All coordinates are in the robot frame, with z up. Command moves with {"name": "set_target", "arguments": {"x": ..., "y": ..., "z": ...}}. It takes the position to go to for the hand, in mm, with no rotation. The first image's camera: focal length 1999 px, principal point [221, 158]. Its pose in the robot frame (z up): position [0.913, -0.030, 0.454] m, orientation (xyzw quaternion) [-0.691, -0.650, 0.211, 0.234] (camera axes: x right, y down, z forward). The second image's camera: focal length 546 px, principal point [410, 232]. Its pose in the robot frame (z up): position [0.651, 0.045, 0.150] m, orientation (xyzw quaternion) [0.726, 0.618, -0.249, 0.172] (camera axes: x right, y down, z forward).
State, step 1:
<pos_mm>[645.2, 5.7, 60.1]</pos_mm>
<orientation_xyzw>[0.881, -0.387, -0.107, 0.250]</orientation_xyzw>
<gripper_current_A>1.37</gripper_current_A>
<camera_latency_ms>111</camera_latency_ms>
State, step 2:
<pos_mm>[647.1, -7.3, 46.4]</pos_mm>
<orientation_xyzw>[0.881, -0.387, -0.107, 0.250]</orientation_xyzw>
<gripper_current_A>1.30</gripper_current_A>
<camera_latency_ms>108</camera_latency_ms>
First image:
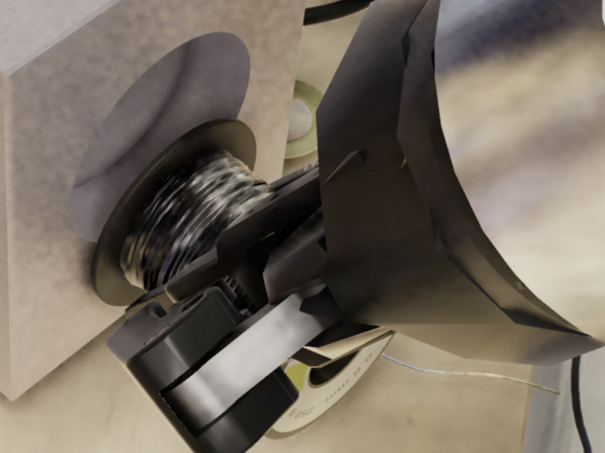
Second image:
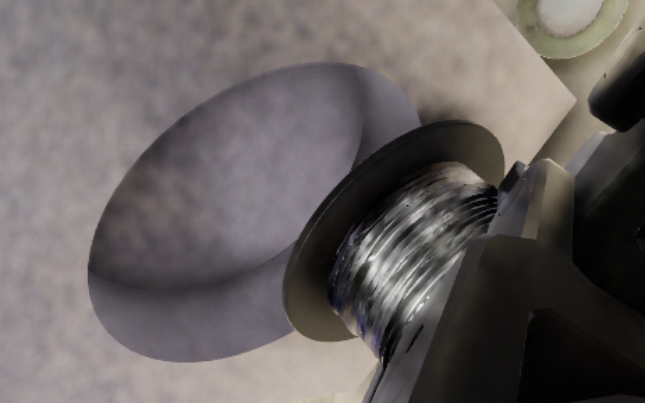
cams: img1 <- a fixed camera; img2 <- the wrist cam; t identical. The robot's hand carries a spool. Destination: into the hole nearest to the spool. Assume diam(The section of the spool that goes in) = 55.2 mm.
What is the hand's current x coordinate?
647.1
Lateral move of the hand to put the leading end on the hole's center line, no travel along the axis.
{"name": "set_target", "arguments": {"x": 648.2, "y": -8.5, "z": 75.3}}
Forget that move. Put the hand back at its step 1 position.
{"name": "set_target", "arguments": {"x": 645.2, "y": 5.7, "z": 60.1}}
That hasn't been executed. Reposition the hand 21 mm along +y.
{"name": "set_target", "arguments": {"x": 647.1, "y": 13.7, "z": 46.4}}
